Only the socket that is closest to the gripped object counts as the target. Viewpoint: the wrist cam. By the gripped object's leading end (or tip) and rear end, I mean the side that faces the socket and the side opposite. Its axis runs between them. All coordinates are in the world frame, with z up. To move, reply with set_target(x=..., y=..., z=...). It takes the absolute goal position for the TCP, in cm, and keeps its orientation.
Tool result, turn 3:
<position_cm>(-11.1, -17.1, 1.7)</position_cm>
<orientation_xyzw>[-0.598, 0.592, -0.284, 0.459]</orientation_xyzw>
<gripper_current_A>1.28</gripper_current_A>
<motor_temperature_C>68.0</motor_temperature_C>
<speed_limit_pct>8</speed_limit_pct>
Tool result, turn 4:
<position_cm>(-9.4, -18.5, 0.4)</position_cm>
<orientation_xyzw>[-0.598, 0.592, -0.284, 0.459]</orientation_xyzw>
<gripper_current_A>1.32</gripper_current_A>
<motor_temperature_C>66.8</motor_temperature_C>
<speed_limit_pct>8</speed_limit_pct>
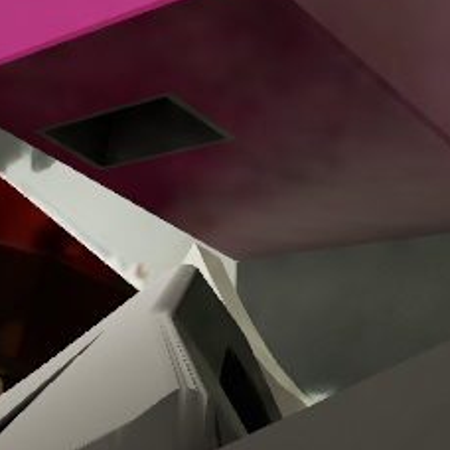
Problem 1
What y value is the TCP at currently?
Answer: -18.5
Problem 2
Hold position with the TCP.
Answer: set_target(x=-9.4, y=-18.5, z=0.4)
